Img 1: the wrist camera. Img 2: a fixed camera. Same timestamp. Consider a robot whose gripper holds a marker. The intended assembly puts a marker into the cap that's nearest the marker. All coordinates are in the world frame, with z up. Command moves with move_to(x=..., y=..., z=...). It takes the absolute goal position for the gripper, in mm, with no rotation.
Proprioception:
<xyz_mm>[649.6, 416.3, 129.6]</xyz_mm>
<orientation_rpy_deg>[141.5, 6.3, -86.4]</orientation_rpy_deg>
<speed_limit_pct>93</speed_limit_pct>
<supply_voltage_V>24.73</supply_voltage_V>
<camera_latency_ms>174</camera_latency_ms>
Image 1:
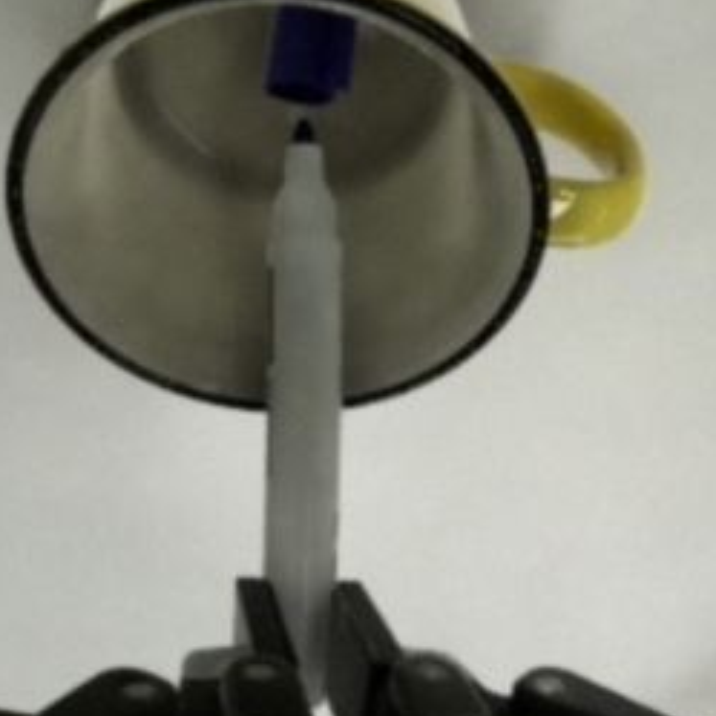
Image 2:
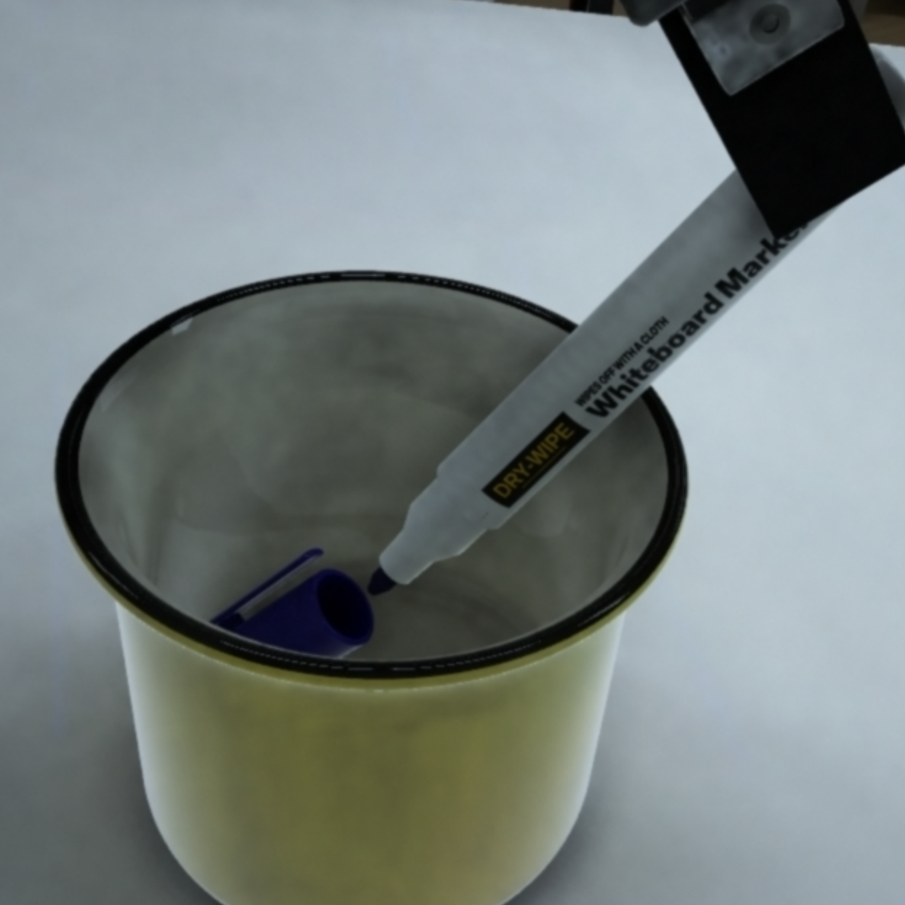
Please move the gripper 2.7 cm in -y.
move_to(x=649.6, y=389.3, z=129.6)
